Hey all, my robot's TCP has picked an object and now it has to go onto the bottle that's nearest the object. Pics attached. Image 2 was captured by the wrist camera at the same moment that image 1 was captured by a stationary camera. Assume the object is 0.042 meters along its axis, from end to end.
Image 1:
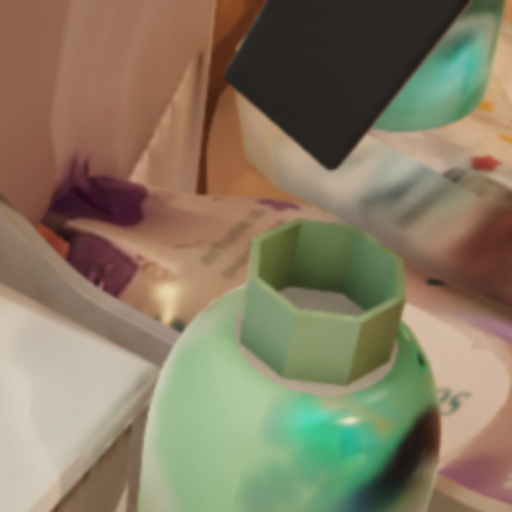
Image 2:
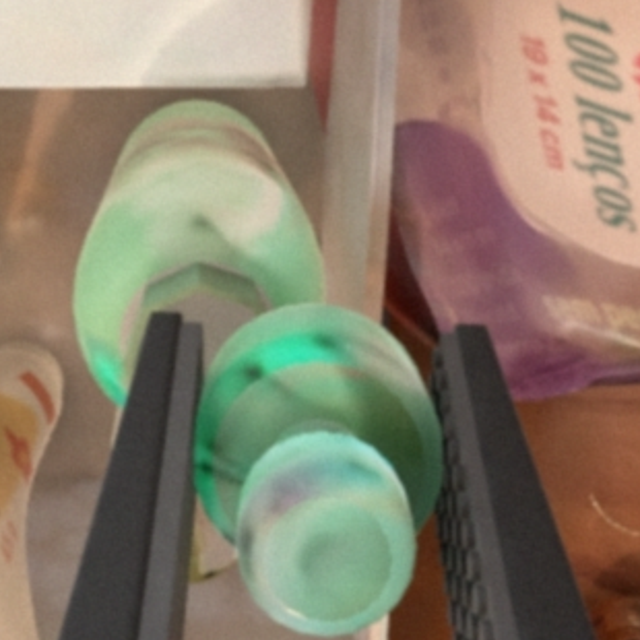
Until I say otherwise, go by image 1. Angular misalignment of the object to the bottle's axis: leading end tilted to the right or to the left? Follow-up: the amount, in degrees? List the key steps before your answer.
Leading end at (385, 72)
10 mm back along its center line: (392, 15)
If it were straight, that would be at (397, 14)
The difference has a component of 4.8 px to the left
At about 6.46 px/mm, that's 4.8 / 6.46 = 0.7 mm
Its back end leans asin(0.7 / 10) = 4° that way, so its leading end points to the right
Answer: Right, 4 degrees
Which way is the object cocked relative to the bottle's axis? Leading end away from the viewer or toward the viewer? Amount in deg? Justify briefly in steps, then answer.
If it were straight, the object would be seen about 62° from end-on
It's seen about 58° from end-on
Its back end leans 62 - 58 = 4° toward the viewer, so its leading end points away from the viewer
Answer: Away, 4 degrees
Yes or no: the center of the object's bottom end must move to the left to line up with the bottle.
Yes
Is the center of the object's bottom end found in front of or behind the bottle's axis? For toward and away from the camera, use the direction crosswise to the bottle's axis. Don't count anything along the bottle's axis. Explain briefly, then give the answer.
Image 1: leading end at (385, 72), bottle at (328, 267)
Image 2: leading end at (312, 414), bottle at (204, 360)
Let g be the gap along the axis, d the offset away from image 1's camera, and s the offset to the right in image 1
s ≈ 2.5 mm
In image 1 it looks 32.3 mm out along the axis: 0.8 g + 0.6 d = 32.3
In image 2 it looks 15.7 mm across the axis (right is positive): 0.96 d + 0.27 s = 15.7
Solving: g = 28.6 mm, d = 15.7 mm
Answer: Behind
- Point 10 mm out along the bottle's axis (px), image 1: (338, 219)
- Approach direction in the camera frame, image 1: [-0.18, 0.70, 0.69]
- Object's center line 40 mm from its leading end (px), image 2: (326, 550)
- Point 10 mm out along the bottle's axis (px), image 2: (205, 382)
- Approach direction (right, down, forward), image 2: [-0.05, -0.12, 0.99]
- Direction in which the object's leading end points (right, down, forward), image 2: [0.04, -0.07, 1.00]
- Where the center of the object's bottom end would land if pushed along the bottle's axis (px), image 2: (292, 346)
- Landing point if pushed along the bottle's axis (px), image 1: (353, 218)
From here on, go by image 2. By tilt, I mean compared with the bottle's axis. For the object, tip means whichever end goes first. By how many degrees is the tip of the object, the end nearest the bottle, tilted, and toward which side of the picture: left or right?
4° to the right
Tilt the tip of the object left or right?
Left
